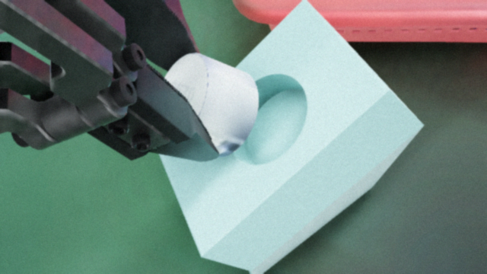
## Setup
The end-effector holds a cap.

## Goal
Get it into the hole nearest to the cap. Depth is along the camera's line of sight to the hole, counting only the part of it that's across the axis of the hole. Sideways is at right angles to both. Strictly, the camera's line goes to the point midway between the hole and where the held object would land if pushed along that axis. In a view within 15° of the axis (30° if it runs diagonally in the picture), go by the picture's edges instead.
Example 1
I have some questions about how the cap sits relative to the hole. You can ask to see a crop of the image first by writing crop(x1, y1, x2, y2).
crop(170, 60, 370, 260)
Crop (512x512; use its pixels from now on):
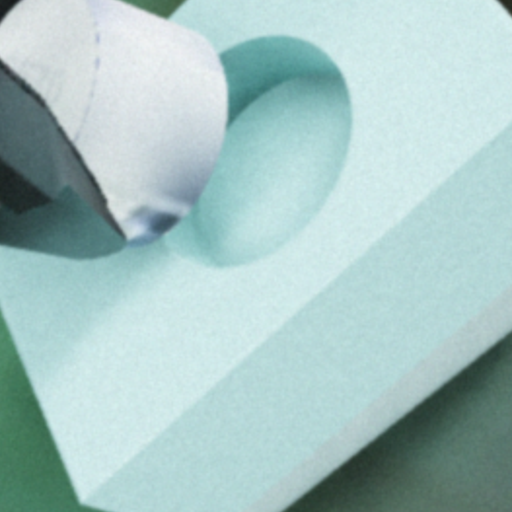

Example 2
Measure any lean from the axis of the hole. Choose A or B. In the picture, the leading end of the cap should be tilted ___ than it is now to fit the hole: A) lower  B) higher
A

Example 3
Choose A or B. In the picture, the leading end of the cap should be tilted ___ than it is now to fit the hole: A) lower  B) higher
A

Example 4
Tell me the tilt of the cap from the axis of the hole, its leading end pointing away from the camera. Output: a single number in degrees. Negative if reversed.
-7

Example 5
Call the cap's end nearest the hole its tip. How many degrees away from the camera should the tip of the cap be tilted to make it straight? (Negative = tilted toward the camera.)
7°

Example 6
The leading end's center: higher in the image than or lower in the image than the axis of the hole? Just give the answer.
lower

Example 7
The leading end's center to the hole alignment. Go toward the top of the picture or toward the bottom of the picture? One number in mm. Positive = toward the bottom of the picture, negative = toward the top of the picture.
-5.7

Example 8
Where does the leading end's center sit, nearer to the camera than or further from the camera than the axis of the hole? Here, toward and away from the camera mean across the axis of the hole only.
further

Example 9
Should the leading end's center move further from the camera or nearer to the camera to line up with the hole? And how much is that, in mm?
nearer, 9.6 mm

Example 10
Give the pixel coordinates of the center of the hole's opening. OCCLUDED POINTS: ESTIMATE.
(243, 148)

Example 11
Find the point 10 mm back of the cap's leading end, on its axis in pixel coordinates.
(94, 117)

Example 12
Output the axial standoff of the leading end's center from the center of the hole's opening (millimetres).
6.9 mm

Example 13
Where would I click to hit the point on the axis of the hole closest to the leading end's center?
(214, 129)

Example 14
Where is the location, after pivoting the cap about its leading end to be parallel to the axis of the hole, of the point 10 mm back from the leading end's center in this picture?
(104, 110)

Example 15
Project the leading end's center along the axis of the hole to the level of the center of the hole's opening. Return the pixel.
(180, 156)
